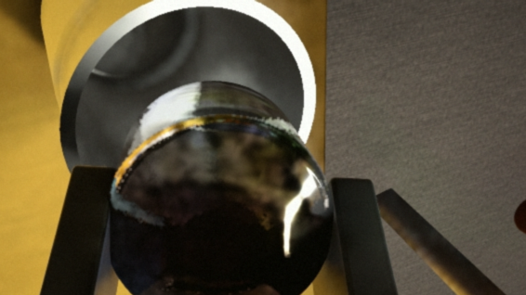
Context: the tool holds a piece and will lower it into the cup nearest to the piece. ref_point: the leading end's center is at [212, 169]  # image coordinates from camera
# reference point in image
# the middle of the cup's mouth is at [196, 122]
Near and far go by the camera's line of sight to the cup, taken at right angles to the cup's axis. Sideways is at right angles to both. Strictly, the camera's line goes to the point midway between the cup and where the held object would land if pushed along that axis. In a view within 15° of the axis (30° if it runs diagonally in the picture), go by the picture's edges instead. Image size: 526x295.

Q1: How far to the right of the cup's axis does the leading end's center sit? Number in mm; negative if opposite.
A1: -2.5

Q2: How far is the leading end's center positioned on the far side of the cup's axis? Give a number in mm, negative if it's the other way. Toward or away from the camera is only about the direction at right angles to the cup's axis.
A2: 4.4

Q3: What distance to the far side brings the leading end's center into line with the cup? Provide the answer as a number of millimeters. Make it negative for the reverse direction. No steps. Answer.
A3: -4.4

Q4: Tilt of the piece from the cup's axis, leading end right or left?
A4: Right

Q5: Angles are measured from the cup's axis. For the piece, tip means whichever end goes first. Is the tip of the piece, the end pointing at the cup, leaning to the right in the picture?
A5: Yes

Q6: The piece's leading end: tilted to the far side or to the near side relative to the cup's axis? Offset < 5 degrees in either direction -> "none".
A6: Far side

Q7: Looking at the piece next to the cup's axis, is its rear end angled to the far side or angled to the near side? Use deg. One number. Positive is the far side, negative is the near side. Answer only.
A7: -17.7
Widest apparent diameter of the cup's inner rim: 237 px
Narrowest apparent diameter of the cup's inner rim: 203 px
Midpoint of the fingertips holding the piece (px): [219, 205]
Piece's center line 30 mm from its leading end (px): [222, 235]
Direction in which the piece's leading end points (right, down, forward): [-0.09, -0.35, 0.93]
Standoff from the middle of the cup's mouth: 11.8 mm
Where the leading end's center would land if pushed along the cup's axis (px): [195, 142]
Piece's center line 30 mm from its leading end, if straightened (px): [270, 259]
